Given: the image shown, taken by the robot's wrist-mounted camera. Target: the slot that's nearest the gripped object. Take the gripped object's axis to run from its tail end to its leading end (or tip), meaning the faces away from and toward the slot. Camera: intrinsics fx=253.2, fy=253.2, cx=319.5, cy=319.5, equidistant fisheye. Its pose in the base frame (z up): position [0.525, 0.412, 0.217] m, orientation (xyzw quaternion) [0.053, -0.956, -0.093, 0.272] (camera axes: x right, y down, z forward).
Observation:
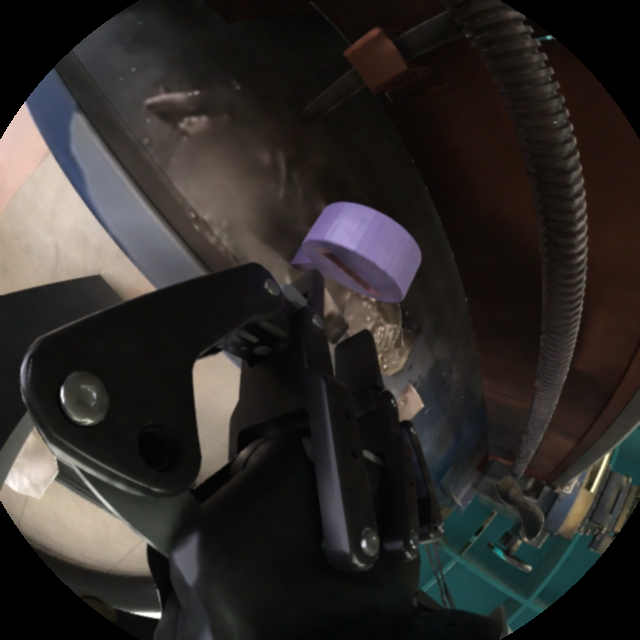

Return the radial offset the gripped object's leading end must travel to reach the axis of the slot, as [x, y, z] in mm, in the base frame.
[-4.4, 2.0, -7.0]
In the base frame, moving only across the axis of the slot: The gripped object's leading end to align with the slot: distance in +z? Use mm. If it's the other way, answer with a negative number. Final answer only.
-7
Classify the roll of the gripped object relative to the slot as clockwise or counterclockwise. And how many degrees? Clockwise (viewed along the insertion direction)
Clockwise, 21°
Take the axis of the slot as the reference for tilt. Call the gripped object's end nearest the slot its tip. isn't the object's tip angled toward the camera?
no
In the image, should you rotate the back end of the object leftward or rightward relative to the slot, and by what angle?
Rightward, 11°
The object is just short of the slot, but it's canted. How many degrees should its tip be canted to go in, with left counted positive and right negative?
+11°
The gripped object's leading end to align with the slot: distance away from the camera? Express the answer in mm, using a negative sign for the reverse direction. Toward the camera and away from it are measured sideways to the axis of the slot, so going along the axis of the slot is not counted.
9
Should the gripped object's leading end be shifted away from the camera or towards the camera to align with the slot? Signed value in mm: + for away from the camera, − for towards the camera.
9
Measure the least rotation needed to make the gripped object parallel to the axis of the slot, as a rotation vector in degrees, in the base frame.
[3, -1, 11]
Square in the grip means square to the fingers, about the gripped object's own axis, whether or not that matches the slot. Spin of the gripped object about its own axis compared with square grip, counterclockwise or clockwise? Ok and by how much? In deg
Clockwise, 24°
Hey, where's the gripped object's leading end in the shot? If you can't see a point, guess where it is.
[333, 305]
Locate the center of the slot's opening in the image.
[351, 273]
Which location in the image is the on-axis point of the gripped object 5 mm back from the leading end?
[327, 312]
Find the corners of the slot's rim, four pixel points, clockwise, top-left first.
[321, 253], [331, 252], [378, 293], [367, 291]
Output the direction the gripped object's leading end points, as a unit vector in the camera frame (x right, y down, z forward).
[0.64, -0.75, 0.14]
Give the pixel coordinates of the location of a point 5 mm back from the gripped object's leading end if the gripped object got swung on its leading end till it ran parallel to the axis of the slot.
[328, 313]
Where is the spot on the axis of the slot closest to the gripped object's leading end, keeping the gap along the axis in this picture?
[332, 307]
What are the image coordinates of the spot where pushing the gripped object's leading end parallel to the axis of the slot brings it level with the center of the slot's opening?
[353, 269]
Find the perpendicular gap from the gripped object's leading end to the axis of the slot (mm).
9 mm
